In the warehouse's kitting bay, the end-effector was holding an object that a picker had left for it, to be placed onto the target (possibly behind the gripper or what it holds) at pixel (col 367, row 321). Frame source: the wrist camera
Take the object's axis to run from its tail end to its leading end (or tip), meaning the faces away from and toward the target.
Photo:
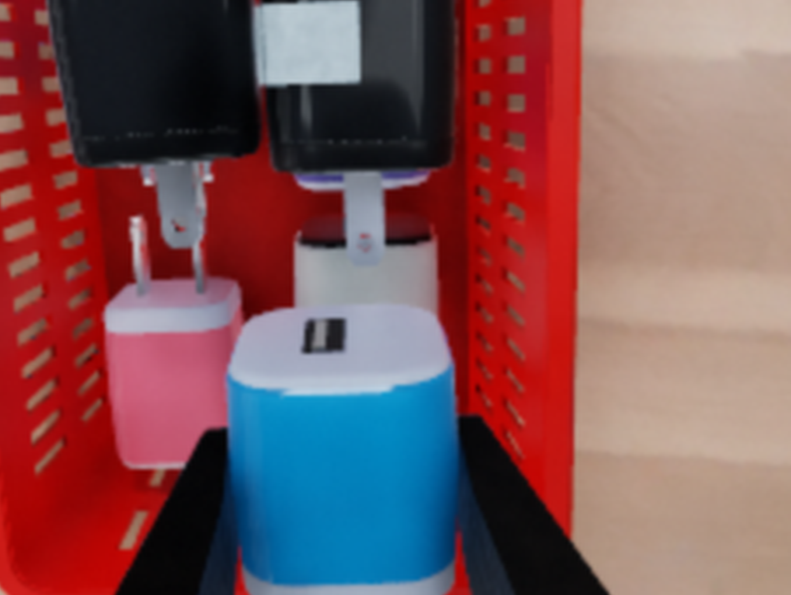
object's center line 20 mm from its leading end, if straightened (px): x=342, y=457
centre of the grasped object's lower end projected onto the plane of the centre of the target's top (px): x=350, y=325
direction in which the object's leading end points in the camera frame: [0.02, -0.30, 0.95]
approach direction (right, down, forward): [0.04, -0.25, 0.97]
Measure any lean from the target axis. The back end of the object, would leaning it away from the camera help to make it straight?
No
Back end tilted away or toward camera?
away
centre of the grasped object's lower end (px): x=345, y=401
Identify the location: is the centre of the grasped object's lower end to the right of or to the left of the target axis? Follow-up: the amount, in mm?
left, 3.3 mm
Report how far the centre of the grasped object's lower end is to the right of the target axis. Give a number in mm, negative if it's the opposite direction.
-3.3
